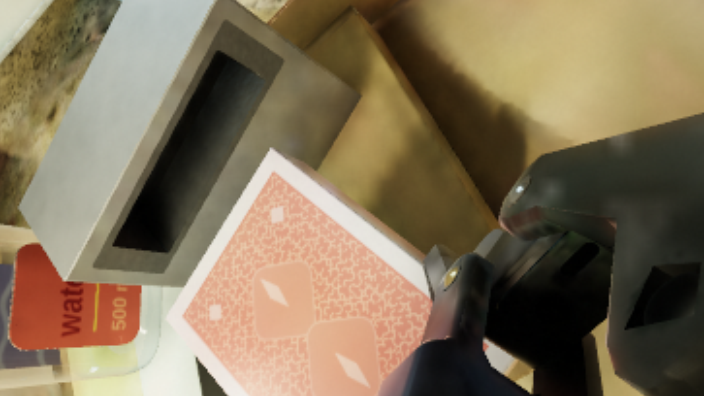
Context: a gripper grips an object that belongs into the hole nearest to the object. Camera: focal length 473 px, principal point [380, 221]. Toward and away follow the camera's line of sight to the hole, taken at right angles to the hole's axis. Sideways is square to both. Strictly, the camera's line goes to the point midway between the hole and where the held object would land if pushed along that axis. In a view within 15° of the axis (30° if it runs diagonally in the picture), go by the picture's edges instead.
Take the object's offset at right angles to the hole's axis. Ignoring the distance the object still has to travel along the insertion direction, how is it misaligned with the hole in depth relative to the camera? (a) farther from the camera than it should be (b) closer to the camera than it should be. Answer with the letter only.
a

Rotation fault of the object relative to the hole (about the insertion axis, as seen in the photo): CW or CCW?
CW

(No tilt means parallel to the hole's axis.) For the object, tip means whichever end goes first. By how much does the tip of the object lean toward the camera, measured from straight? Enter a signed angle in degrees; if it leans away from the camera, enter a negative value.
4.2°

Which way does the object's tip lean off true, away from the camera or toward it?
Toward

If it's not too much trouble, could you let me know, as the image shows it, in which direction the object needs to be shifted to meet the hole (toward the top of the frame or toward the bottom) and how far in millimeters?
Toward the top of the frame, 7.8 mm

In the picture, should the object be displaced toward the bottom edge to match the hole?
No
